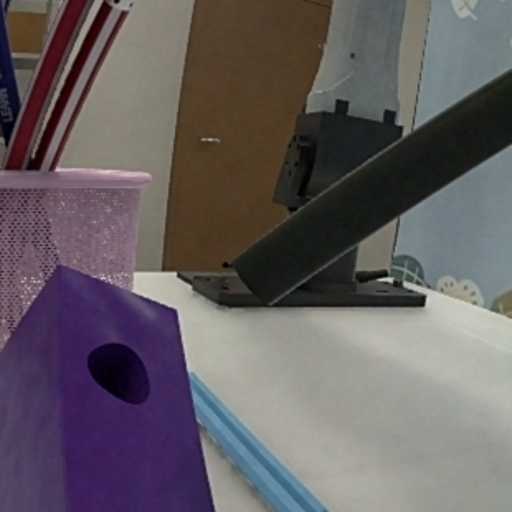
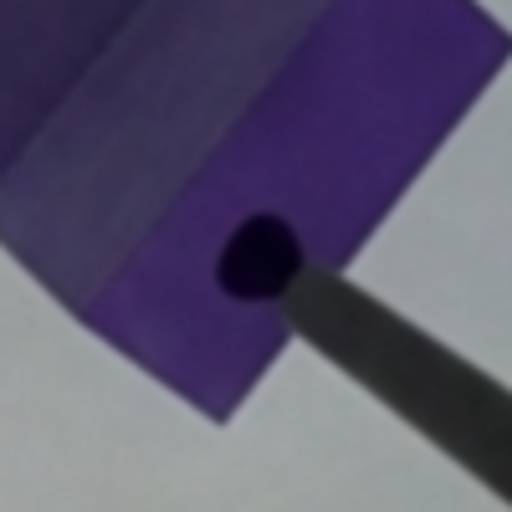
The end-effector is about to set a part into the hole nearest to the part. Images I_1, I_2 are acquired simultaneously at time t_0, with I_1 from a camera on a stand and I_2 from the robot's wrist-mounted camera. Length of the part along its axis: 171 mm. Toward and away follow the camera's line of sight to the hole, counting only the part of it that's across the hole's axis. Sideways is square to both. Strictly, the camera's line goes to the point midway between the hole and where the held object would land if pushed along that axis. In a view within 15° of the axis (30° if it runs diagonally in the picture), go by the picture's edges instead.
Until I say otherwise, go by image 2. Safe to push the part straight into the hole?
Not yet. Tilt the part's back end 5.8° right and 5.6° down in the image, pivoting on its leading end. Move the part 3.6 mm right and 3.2 mm down in the image. Then slide it straight in.
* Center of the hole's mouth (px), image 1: [120, 371]
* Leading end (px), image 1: [253, 278]
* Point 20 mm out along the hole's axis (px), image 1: [211, 276]
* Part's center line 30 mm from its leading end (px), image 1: [468, 131]
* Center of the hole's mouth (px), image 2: [261, 259]
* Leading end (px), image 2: [315, 301]
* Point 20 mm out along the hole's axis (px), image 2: [339, 319]
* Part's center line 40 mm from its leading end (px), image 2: [471, 416]
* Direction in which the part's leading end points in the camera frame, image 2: [-0.36, -0.12, 0.93]
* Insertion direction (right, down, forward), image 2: [-0.45, -0.21, 0.87]
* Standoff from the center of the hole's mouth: 22.2 mm
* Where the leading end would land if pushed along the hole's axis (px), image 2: [228, 236]
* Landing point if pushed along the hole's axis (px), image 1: [150, 379]
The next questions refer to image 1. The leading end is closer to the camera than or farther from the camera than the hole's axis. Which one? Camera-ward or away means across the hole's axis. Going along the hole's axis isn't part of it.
Farther
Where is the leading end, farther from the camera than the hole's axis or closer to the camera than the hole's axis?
Farther
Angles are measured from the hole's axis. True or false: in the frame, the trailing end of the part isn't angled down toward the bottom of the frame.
False
